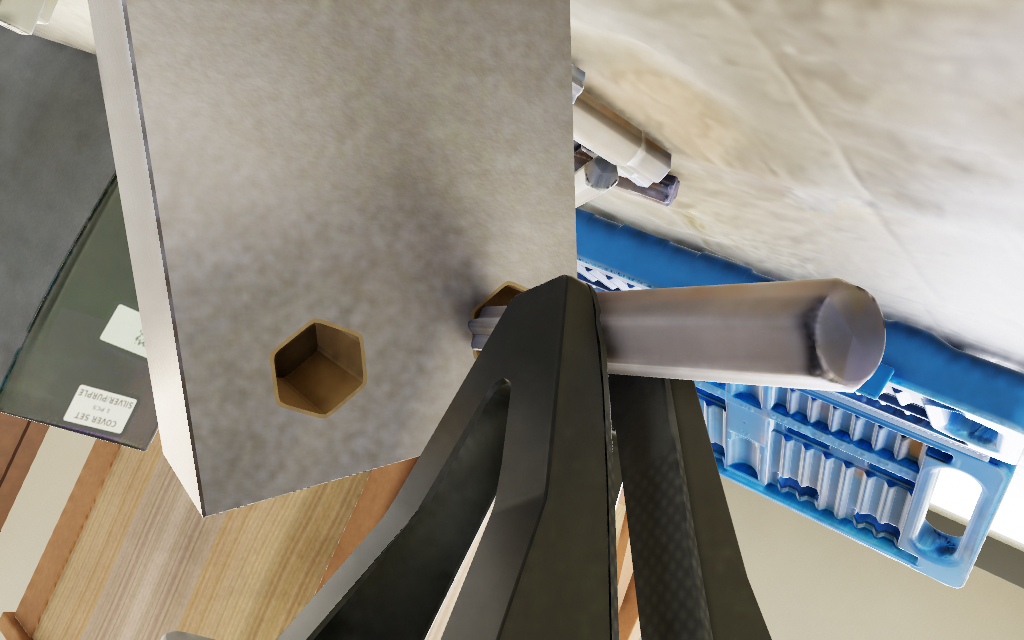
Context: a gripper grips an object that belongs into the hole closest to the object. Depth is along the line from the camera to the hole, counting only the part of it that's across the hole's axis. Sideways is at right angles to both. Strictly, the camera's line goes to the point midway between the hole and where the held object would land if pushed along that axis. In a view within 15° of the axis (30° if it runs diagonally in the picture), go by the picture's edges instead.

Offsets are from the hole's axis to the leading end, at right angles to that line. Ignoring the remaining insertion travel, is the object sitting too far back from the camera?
No.

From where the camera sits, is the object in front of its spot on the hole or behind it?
in front

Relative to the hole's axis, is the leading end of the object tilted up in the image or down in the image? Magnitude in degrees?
11.0 degrees down

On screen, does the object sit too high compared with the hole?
No

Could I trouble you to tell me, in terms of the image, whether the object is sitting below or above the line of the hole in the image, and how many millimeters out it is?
Below, 2 mm

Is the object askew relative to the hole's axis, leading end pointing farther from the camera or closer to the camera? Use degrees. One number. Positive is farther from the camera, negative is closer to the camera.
8.0

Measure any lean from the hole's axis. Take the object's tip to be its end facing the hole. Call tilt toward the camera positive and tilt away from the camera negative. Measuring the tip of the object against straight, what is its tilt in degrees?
-8.0°

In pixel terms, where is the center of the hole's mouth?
(509, 326)

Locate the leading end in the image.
(487, 331)

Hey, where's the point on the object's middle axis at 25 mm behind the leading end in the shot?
(569, 332)

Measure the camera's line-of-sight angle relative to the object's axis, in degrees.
27.2

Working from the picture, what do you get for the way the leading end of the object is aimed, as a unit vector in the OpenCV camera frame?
[-0.48, 0.01, 0.88]

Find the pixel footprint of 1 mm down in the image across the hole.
6.0

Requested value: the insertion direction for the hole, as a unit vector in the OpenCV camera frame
[-0.52, -0.22, 0.83]

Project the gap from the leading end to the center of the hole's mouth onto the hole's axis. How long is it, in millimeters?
1 mm

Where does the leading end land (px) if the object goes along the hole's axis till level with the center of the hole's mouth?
(484, 330)
